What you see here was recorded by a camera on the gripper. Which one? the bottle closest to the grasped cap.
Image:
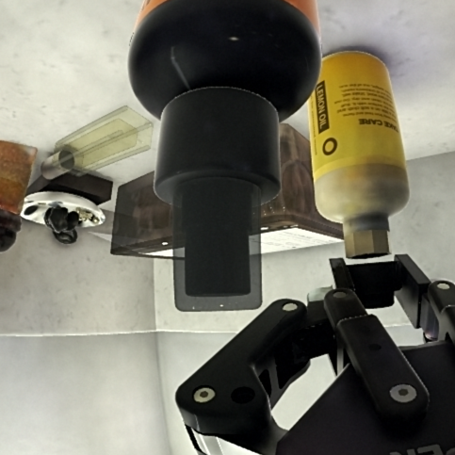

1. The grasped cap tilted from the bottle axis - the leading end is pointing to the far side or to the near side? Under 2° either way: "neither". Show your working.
If it were straight, the grasped cap would be seen about 84° from end-on
It's seen about 89° from end-on
Its back end leans 89 - 84 = 5° to the far side, so its leading end points to the near side
So: Near side
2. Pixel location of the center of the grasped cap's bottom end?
(371,263)
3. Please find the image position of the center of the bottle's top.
(369,256)
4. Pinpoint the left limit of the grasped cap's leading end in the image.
(342,265)
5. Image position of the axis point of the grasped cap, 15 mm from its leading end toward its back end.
(373,294)
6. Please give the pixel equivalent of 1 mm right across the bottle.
2.1
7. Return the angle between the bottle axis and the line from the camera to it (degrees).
83
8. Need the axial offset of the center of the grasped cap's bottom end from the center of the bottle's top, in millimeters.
3.3
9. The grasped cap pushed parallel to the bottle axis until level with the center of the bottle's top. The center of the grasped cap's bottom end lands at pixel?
(370,256)
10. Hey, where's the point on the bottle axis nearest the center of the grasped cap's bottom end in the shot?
(369,263)
